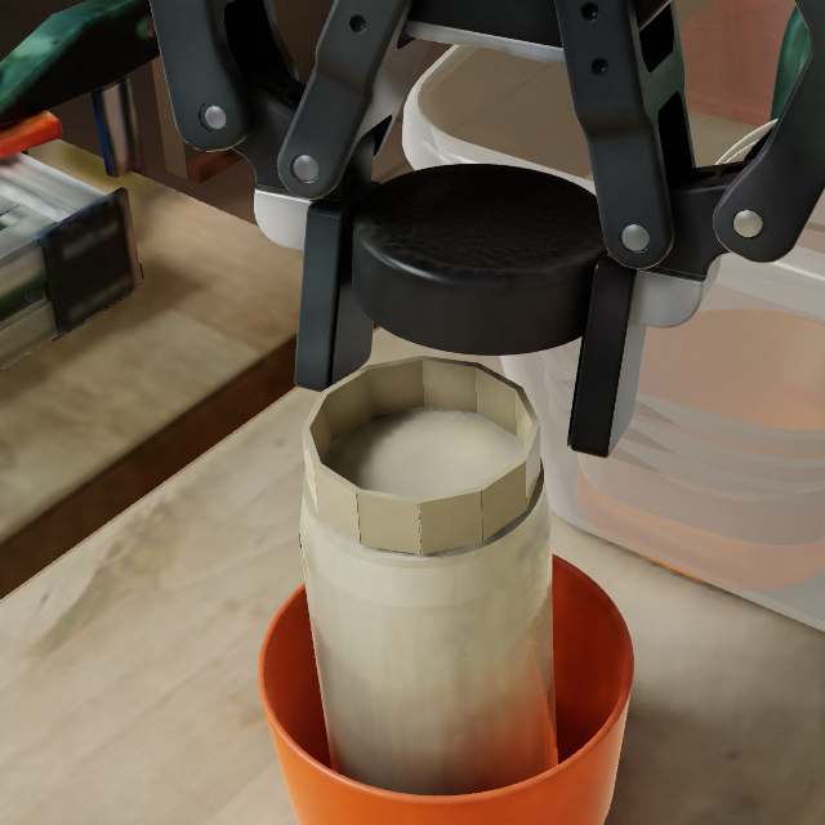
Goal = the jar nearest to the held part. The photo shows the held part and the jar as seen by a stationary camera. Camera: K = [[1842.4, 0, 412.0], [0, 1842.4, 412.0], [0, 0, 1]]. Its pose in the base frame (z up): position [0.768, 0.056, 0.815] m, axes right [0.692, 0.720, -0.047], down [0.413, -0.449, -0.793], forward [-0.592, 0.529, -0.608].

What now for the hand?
Tilt the held part's upper end 5° left and 5° toward the camera, pivoting on its bottom. Shift the held part 12 mm left and 24 mm toward the camera. Then slide it straight on.

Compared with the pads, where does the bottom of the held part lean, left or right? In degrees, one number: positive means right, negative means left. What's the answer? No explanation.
0

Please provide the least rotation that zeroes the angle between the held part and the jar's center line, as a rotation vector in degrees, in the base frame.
[7, 0, 0]

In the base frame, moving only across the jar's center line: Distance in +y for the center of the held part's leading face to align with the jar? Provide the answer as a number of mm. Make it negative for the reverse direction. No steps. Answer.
-25

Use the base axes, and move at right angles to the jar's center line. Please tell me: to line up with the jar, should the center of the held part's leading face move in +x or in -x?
+x

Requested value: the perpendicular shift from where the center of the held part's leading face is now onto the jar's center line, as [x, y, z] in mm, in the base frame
[8.8, -25.3, 0.0]

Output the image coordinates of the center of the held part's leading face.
(482, 291)

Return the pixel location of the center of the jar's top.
(420, 424)

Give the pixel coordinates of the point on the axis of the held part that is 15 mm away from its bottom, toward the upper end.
(487, 218)

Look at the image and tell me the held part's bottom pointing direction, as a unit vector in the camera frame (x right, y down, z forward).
[-0.04, 0.85, 0.53]

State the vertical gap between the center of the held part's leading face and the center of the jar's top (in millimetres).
13 mm

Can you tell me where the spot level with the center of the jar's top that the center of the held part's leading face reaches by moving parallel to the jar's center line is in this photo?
(483, 345)
